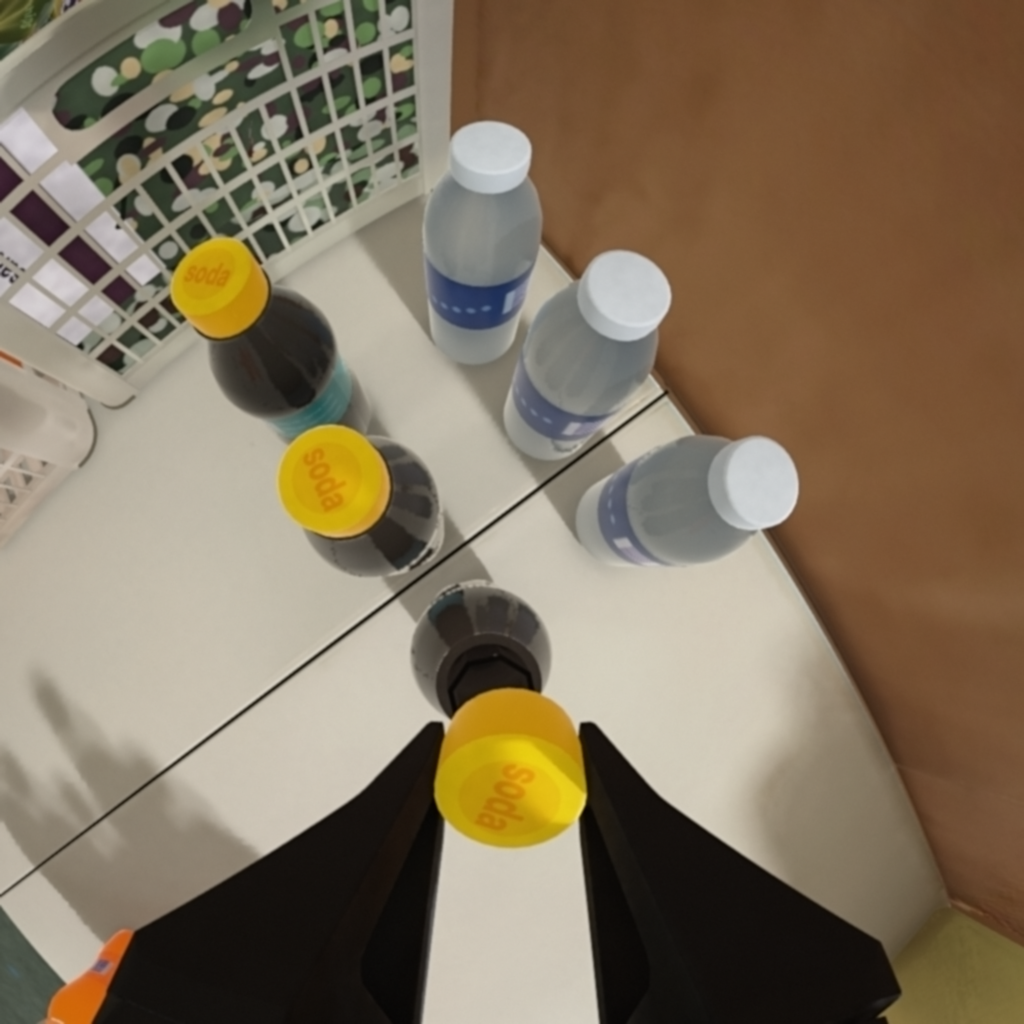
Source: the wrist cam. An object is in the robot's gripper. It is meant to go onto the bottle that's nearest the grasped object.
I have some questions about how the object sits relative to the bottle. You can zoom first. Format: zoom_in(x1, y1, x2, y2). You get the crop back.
zoom_in(390, 550, 640, 800)
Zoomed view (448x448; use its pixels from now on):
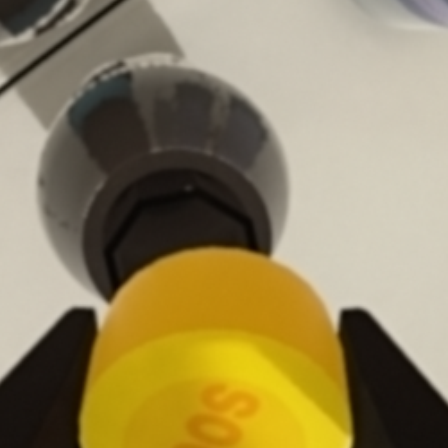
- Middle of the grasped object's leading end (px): x=218, y=350
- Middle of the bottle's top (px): x=184, y=265
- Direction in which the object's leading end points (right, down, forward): [0.01, -0.13, 0.99]
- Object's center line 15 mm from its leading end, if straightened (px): x=233, y=397
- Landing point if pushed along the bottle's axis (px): x=200, y=294
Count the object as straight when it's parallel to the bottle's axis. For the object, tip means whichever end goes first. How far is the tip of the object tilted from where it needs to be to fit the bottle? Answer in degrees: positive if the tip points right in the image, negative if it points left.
+10°
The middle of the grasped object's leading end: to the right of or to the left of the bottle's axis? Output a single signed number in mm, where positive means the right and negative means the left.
1.0
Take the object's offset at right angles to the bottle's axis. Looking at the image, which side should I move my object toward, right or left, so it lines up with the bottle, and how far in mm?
Left, 1.0 mm
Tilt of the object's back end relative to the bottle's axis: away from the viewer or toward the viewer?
Away
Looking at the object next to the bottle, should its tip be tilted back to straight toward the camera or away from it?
Its tip should be tilted back away from the camera.
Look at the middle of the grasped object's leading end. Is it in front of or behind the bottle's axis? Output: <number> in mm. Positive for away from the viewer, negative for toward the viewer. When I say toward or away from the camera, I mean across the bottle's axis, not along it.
4.9
